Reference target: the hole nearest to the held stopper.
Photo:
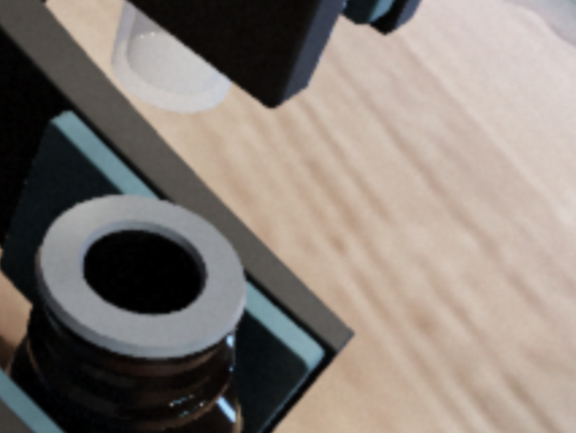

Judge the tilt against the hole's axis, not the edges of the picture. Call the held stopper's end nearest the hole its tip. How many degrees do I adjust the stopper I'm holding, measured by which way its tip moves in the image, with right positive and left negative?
4°

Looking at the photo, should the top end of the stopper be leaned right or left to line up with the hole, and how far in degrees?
Left, 4°

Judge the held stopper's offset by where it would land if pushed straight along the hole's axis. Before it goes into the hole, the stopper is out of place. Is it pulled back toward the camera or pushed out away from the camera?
Pushed out

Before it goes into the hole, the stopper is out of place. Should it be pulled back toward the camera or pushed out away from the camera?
Pulled back

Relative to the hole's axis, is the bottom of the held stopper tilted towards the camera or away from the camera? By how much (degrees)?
2° away
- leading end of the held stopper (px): [169, 72]
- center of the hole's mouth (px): [143, 265]
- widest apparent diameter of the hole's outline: 122 px
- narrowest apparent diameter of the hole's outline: 87 px
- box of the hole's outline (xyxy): [82, 222, 203, 312]
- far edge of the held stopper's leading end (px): [177, 38]
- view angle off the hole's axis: 45°
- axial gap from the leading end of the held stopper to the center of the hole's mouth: 17.6 mm
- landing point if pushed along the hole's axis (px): [138, 231]
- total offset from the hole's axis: 4.3 mm
